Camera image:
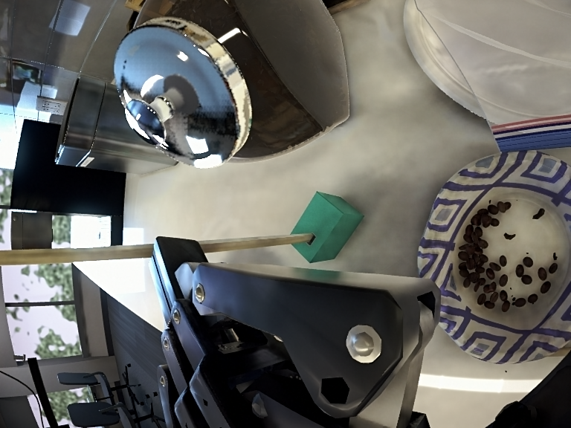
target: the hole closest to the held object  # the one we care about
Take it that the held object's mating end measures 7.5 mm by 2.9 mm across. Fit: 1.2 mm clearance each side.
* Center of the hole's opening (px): [310, 239]
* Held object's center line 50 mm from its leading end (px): [273, 241]
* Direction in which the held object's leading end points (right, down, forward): [0.57, 0.02, 0.82]
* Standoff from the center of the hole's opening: 4 mm
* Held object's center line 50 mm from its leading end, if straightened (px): [269, 238]
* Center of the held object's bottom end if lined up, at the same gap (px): [308, 239]
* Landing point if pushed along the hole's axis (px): [312, 237]
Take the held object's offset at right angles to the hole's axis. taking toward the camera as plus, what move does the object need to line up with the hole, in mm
-2 mm
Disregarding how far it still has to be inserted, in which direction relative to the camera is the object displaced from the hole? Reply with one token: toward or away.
toward
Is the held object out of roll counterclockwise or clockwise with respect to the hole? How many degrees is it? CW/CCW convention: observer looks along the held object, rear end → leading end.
Hard to tell from this view: somewhere between 26° clockwise and 6° counterclockwise. A closer look or another angle would help.
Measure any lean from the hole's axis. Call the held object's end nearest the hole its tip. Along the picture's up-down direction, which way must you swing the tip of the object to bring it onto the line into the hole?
Downward
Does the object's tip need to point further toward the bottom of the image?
Yes
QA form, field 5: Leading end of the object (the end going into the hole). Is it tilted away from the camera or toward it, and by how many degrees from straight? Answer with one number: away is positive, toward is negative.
3°
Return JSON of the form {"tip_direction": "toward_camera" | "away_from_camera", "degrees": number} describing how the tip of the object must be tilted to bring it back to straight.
{"tip_direction": "toward_camera", "degrees": 3}
